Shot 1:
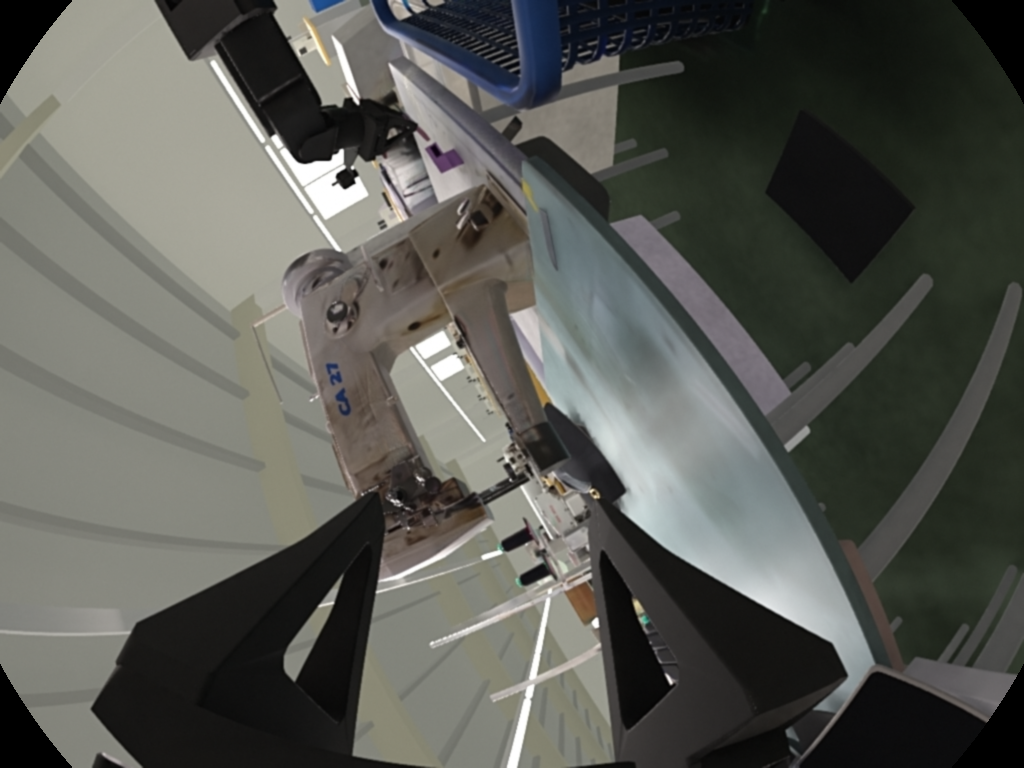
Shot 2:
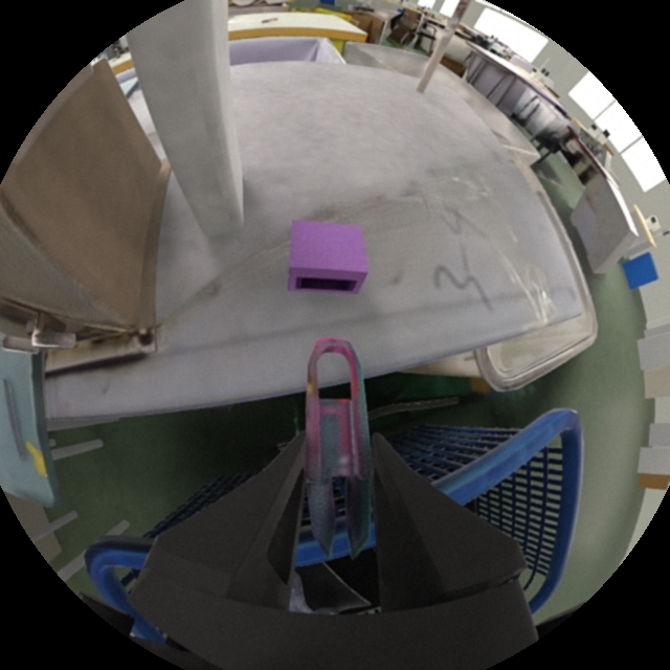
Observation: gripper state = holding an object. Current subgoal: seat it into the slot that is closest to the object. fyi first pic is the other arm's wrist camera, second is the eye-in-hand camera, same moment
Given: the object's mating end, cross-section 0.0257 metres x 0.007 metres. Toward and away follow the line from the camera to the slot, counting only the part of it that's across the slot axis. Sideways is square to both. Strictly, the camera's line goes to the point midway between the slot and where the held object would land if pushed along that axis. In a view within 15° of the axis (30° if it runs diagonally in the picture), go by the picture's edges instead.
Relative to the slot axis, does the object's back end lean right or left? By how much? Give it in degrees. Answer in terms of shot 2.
Left, 1°
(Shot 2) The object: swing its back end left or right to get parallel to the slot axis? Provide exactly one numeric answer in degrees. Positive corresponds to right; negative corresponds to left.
1
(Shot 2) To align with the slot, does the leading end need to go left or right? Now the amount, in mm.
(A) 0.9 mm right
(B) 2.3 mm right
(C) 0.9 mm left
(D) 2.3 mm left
D
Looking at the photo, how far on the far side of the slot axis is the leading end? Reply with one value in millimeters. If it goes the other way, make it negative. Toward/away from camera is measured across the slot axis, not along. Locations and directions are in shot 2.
0.3
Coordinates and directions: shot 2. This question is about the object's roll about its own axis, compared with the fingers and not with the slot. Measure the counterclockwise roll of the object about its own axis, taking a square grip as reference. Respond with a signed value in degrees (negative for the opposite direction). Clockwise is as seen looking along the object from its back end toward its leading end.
-9
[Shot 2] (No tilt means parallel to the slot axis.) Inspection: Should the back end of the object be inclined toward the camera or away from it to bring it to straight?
The back end should be inclined 8° away from the camera.
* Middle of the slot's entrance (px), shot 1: [435, 150]
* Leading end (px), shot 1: [427, 138]
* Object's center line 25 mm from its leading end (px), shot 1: [420, 131]
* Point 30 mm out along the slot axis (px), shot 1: [429, 140]
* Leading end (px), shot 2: [333, 341]
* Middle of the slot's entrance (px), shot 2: [326, 284]
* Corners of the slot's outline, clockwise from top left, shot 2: [301, 278], [352, 281], [348, 290], [300, 287]
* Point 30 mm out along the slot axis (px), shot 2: [328, 332]
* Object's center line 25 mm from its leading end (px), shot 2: [335, 387]
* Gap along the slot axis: 35.0 mm
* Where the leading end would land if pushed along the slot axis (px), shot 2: [329, 284]
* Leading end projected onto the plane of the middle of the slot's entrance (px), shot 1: [435, 150]
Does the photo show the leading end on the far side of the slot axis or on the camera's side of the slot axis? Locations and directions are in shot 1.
Far side
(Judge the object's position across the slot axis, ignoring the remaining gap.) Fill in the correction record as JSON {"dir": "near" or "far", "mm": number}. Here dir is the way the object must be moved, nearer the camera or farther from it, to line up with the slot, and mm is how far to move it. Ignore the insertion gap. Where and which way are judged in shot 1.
{"dir": "near", "mm": 2.3}
